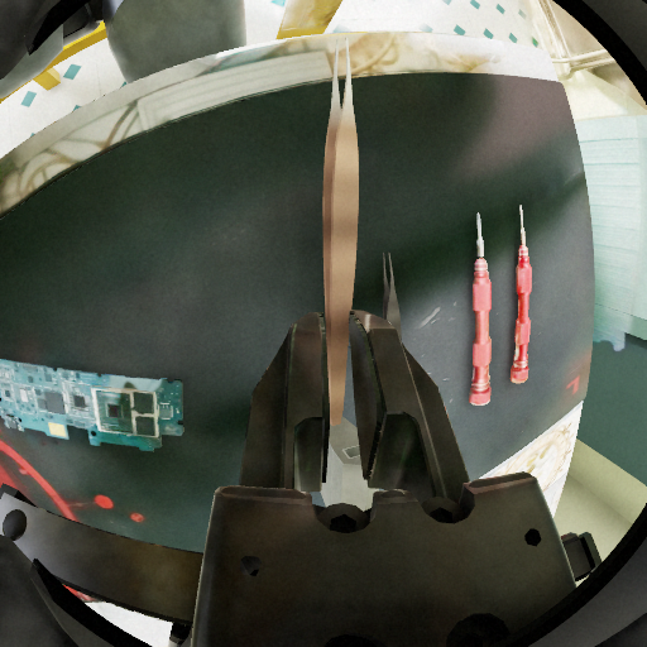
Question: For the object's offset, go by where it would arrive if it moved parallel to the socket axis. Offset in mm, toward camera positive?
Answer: -4.1 mm
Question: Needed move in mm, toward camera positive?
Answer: 4.1 mm
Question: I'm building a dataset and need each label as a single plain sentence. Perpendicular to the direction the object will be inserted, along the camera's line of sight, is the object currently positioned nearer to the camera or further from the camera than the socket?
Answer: It is positioned further from the camera.
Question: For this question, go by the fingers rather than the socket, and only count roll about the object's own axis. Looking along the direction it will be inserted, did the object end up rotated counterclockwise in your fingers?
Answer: Yes
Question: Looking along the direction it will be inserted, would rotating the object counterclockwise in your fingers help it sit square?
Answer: No
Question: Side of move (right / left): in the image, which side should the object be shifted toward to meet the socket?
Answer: Right
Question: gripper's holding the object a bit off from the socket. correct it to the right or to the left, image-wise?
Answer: to the right
